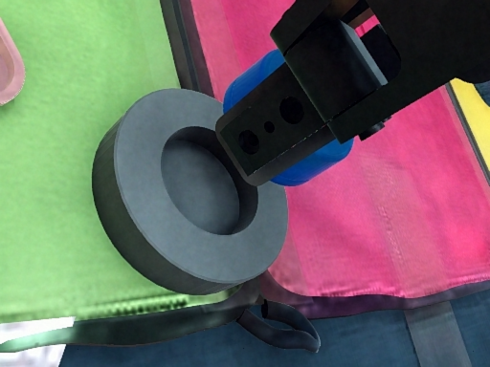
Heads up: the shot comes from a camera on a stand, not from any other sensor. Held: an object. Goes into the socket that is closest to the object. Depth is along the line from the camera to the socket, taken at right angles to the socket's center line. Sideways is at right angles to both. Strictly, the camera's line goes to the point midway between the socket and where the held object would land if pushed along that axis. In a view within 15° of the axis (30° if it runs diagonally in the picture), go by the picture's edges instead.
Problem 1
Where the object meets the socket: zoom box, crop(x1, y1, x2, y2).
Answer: crop(90, 30, 330, 270)
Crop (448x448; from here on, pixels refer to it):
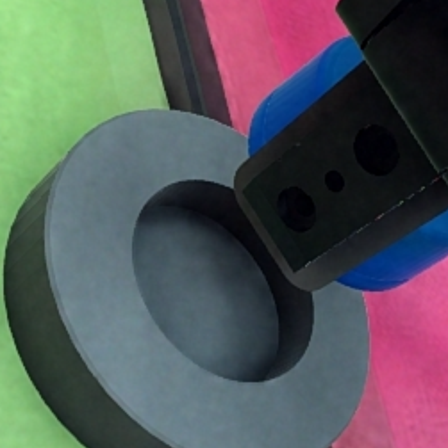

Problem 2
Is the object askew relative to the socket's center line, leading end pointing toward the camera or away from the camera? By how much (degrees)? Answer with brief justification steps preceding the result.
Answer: If it were straight, the object would be seen about 54° from end-on
It's seen about 54° from end-on
Its tail end leans 54 - 54 = 0°
=> 0°

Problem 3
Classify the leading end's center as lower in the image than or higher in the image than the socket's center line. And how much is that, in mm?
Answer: higher, 2.0 mm

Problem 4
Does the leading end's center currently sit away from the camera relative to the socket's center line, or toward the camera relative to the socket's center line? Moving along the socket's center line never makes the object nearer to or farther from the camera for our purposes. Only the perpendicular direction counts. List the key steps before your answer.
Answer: Leading end at (337, 189), socket at (229, 277)
Gap along the axis ≈ 30.3 mm
Pushed straight in, it lands at (235, 261)
Its miss has a component of 14.4 px away from the camera
Scale that way ≈ 3.55 px/mm
Offset = 14.4 / 3.55 = 4.1 mm
=> away
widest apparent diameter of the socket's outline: 222 px
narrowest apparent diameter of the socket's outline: 156 px
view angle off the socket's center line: 45°
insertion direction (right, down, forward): [-0.63, 0.40, 0.67]
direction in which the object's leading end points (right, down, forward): [-0.62, 0.40, 0.67]
